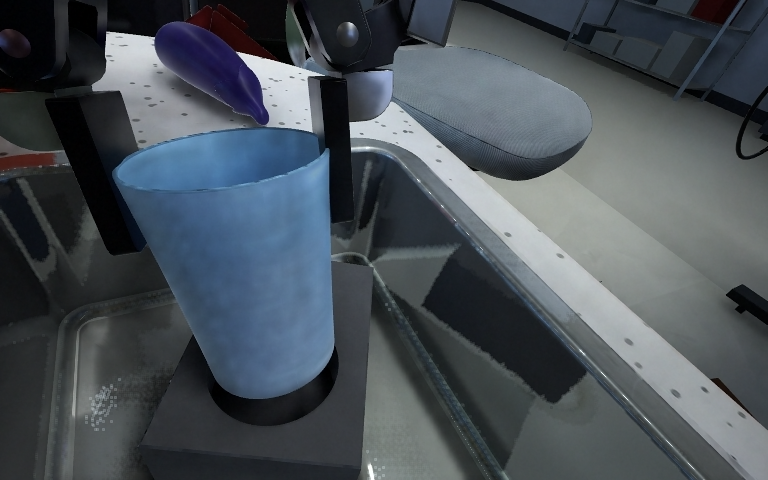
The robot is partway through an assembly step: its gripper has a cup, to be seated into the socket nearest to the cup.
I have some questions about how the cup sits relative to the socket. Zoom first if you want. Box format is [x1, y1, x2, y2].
[40, 40, 480, 480]
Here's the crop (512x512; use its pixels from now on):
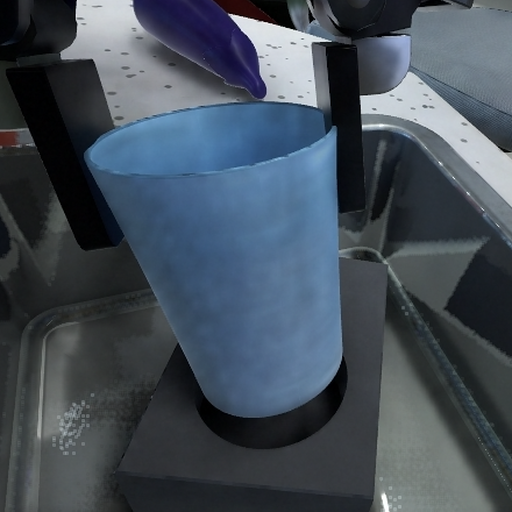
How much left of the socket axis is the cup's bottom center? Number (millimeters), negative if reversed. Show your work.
Bottom at [274, 361], socket at [273, 374]
Gap along the axis ≈ 7.0 mm
Pushed straight in, it lands at [273, 374]
Its miss has a component of 0.1 px right
Scale that way ≈ 3.56 px/mm
Offset = 0.1 / 3.56 = 0.0 mm
Answer: 0.0
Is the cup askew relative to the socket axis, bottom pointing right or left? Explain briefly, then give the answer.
Bottom at [274, 361]
50 mm back along its center line: [236, 202]
If it were straight, that would be at [276, 226]
The difference has a component of 42.4 px left
At about 4.81 px/mm, that's 42.4 / 4.81 = 8.8 mm
Its tail end leans asin(8.8 / 50) = 10° that way, so its bottom points right
Answer: right
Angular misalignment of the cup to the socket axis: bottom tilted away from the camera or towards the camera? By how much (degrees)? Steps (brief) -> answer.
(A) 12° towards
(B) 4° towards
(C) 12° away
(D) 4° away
Bottom at [274, 361]
50 mm back along its center line: [236, 202]
If it were straight, that would be at [276, 226]
The difference has a component of 29.6 px away from the camera
At about 2.88 px/mm, that's 29.6 / 2.88 = 10.3 mm
Its tail end leans asin(10.3 / 50) = 12° that way, so its bottom points towards the camera
Answer: A
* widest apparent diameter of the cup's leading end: 147 px
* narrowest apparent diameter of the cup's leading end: 97 px
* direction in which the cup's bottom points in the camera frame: [0.03, 0.86, 0.51]
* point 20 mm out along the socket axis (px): [274, 333]
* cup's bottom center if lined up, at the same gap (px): [274, 361]
